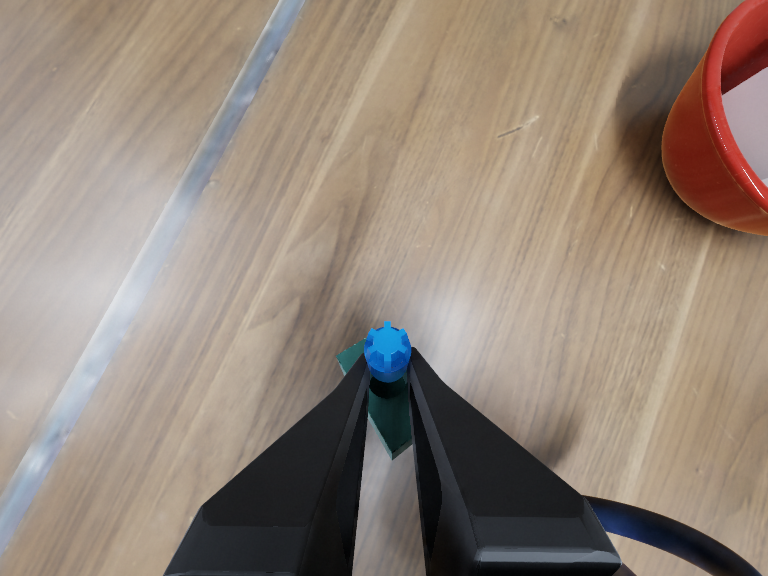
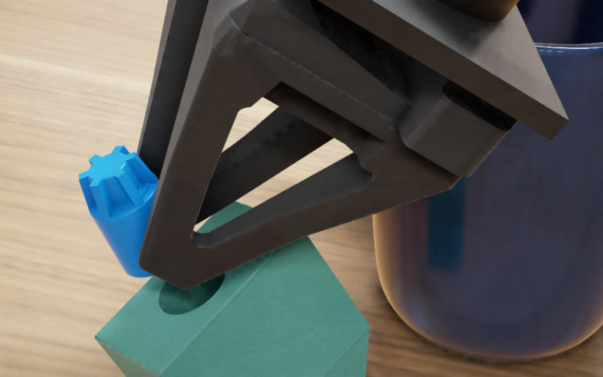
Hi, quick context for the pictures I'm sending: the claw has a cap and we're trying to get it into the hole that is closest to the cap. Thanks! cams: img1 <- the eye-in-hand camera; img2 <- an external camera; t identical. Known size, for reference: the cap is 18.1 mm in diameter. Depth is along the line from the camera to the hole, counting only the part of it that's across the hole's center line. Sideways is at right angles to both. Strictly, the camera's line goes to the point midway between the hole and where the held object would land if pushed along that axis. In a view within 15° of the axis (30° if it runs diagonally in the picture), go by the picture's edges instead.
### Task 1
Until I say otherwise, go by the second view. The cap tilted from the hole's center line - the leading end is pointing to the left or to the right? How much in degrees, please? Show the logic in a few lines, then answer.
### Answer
Leading end at [156, 253]
20 mm back along its center line: [122, 192]
If it were straight, that would be at [113, 197]
The difference has a component of 9.5 px to the right
At about 4.18 px/mm, that's 9.5 / 4.18 = 2.3 mm
Its tail end leans asin(2.3 / 20) = 7° that way, so its leading end points to the left
So: Left, 7°
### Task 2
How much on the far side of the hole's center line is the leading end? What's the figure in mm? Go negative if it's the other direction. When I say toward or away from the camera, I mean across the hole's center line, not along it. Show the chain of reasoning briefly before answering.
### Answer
The second view: leading end at [156, 253], hole at [192, 285]
The first view: leading end at [387, 362], hole at [386, 377]
Let g be the gap along the axis, d the offset away from the second view's camera, and s the offset to the right in the second view
s ≈ -2.3 mm
In the second view it looks 11.5 mm out along the axis: 0.84 g + 0.55 d = 11.5
In the first view it looks 0.7 mm across the axis (right is positive): 0.96 d + 0.27 s = 0.7
Solving: g = 12.8 mm, d = 1.4 mm
So: +1.4
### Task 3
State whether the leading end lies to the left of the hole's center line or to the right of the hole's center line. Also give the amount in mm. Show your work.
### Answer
Leading end at [156, 253], hole at [192, 285]
Gap along the axis ≈ 12.9 mm
Pushed straight in, it lands at [183, 288]
Its miss has a component of 9.0 px to the left
Scale that way ≈ 4.02 px/mm
Offset = 9.0 / 4.02 = 2.2 mm
So: Left, 2.2 mm
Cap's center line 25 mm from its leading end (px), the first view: [387, 343]
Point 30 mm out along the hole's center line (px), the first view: [385, 351]
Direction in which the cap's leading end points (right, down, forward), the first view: [0.02, 0.52, 0.86]
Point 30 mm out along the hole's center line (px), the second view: [129, 202]
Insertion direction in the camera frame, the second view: [0.47, 0.69, 0.54]
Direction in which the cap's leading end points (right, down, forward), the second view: [0.37, 0.75, 0.55]
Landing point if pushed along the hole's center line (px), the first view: [388, 372]
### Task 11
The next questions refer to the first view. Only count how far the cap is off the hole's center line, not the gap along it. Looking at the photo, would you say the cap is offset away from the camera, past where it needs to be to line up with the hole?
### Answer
Yes
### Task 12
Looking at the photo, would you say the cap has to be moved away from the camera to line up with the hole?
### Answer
No
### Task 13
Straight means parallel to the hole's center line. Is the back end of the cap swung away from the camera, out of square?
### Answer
No
